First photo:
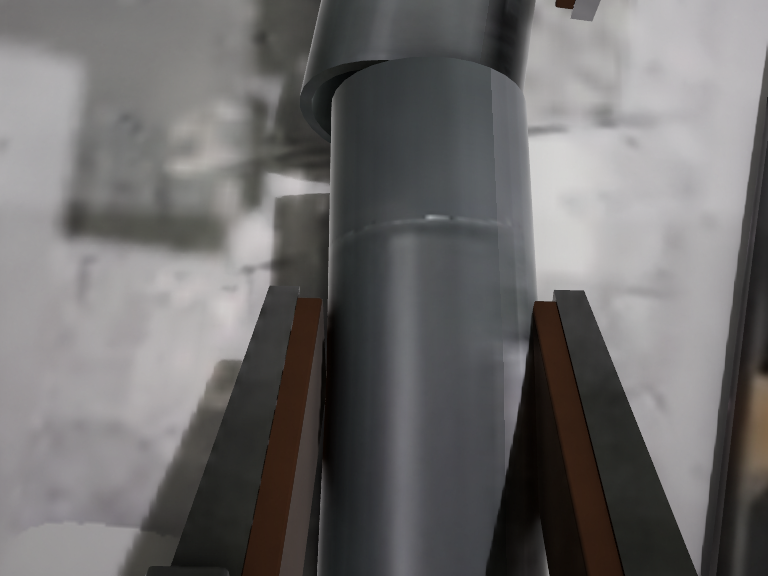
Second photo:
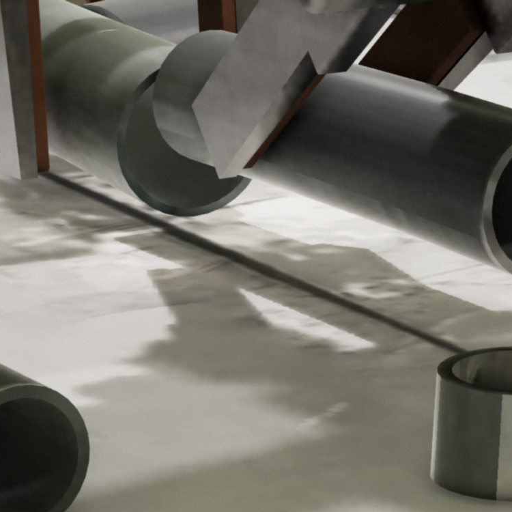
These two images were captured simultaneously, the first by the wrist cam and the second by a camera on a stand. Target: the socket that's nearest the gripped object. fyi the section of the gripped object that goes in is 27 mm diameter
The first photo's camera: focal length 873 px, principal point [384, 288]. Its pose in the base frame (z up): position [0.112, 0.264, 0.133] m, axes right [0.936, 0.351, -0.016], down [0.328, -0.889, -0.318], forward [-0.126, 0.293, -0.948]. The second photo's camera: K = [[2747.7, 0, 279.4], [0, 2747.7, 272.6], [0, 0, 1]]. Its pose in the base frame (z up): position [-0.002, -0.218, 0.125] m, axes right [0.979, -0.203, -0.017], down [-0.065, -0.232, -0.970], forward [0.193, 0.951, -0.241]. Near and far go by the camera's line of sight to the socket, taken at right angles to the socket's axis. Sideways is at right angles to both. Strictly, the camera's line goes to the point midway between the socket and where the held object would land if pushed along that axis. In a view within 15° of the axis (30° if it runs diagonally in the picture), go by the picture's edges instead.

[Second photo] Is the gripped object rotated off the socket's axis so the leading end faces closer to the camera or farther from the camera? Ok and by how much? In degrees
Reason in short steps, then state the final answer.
Leading end at [210, 95]
50 mm back along its center line: [341, 137]
If it were straight, that would be at [308, 142]
The difference has a component of 27.4 px farther from the camera
At about 4.78 px/mm, that's 27.4 / 4.78 = 5.7 mm
Its tail end leans asin(5.7 / 50) = 7° that way, so its leading end points closer to the camera
Answer: Closer, 7 degrees

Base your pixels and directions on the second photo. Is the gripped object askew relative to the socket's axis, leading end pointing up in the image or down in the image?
Down
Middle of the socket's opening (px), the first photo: [408, 120]
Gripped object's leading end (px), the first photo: [428, 110]
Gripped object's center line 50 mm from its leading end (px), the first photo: [423, 476]
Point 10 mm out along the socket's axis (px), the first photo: [397, 180]
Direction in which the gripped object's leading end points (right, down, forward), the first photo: [0.03, -0.95, 0.31]
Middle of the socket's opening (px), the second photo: [191, 137]
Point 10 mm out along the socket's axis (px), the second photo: [209, 146]
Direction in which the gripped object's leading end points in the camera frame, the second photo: [-0.51, -0.21, 0.83]
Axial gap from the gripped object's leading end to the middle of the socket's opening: 2.8 mm
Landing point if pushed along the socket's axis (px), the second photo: [205, 93]
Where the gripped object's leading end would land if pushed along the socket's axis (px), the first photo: [431, 92]
